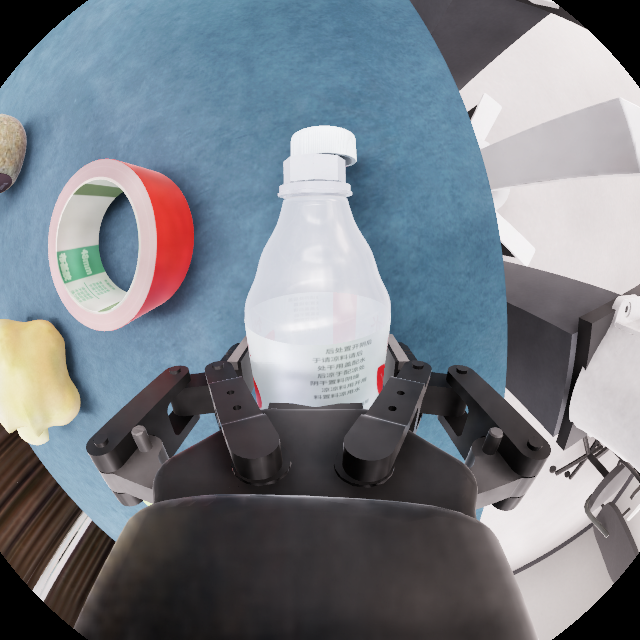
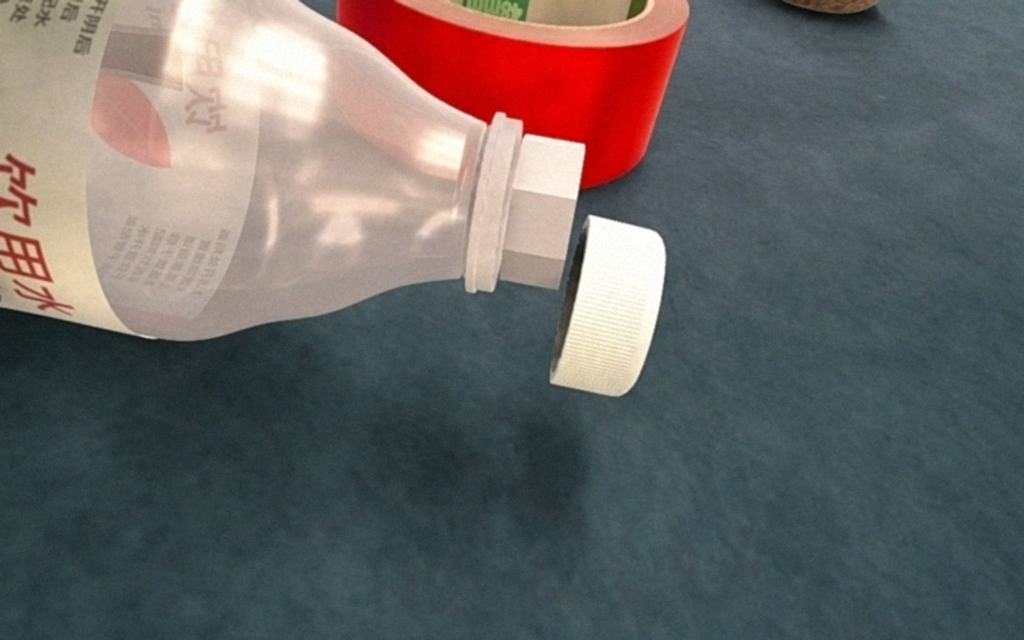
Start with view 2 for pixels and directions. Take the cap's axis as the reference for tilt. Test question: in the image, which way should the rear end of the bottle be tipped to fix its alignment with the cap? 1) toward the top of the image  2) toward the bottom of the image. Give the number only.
1

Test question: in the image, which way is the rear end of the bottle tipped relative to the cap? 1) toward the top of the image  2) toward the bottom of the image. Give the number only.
2

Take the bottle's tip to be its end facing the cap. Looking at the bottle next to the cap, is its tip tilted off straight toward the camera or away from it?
Its tip is tilted off toward the camera.

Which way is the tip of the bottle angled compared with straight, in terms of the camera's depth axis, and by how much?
Toward the camera, 2°

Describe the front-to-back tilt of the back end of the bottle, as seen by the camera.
Leaning away from the camera

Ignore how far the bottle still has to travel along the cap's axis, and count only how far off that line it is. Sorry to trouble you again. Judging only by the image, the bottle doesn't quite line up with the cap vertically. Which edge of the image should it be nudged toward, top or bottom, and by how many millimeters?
Bottom, 14.7 mm

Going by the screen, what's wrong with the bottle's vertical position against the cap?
It's high

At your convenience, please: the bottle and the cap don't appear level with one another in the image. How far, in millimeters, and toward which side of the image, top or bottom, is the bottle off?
Toward the top, 14.7 mm

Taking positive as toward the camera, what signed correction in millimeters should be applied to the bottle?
-5.3 mm
